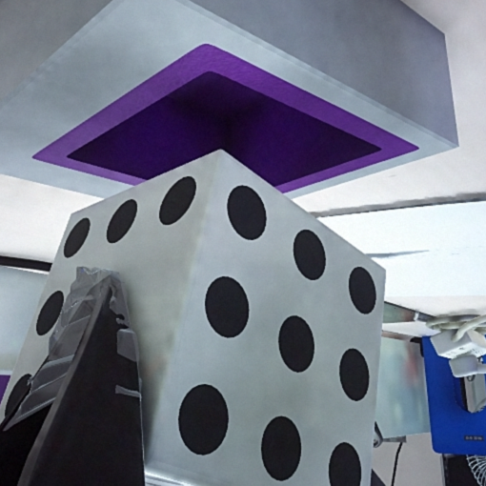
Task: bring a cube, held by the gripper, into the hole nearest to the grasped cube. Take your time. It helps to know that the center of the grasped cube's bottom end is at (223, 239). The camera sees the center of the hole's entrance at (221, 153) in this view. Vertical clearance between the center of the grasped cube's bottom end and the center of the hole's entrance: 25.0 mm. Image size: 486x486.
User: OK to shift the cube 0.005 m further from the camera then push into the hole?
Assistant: Not yet. Swing the cube's back end 12 deg to the right and 11 deg further from the camera, pivoting on its leading end. Then make that move, and slide it straight in.
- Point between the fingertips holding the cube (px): (213, 329)
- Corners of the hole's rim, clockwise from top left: (64, 157), (209, 69), (384, 149), (228, 202)
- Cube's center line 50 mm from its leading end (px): (176, 452)
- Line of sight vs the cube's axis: 65 deg
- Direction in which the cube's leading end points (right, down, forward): [0.21, -0.86, 0.46]
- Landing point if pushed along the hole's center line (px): (223, 145)
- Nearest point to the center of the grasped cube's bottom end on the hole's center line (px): (221, 244)
